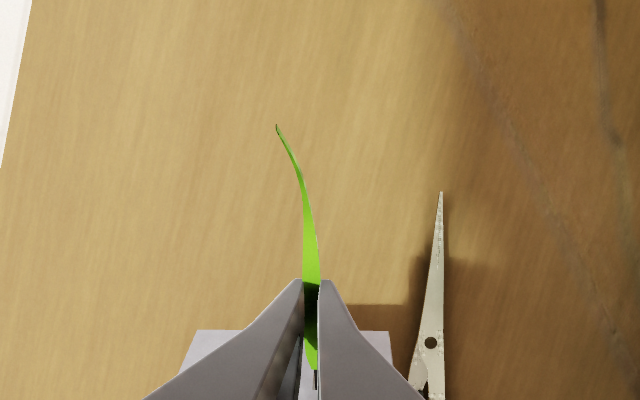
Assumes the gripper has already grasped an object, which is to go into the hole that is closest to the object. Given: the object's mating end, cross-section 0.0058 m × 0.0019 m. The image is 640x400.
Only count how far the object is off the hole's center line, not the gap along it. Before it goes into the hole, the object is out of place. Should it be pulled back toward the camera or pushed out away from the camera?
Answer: Pulled back
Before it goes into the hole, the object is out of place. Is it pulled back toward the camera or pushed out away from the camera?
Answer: Pushed out
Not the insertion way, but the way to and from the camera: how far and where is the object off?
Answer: 2.0 mm too far from the camera
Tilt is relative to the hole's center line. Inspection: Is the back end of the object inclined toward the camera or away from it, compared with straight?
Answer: The back end is inclined 7° toward the camera.
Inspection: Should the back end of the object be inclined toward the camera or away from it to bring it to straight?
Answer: The back end should be inclined 7° away from the camera.
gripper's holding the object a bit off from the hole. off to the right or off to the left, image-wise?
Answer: to the left
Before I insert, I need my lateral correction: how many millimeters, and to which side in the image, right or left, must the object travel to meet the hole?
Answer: 5.0 mm, right
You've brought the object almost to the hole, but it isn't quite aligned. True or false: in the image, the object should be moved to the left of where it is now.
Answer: False
